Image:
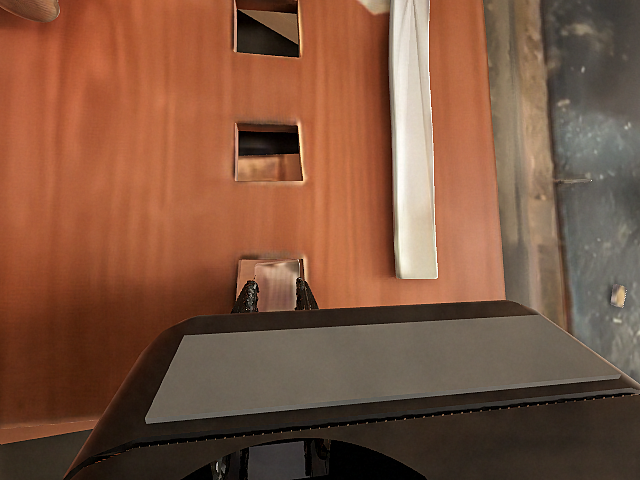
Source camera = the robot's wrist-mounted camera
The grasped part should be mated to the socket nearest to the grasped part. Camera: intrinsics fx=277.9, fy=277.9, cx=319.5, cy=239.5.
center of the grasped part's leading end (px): (276, 293)
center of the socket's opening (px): (270, 288)
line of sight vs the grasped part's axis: 17°
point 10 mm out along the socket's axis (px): (270, 290)
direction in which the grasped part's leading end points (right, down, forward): [-0.13, -0.11, 0.99]
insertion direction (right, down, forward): [-0.15, 0.07, 0.99]

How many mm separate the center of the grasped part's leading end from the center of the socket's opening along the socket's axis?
Hard to tell from nearly end-on: about 2 to 17 mm. A side view would help.
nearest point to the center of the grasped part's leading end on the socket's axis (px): (270, 289)
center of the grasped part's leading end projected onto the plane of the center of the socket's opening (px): (276, 292)

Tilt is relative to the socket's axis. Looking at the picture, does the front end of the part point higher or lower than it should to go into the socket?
higher

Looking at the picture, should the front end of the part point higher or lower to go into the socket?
lower

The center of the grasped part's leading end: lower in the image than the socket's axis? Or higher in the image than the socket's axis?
lower
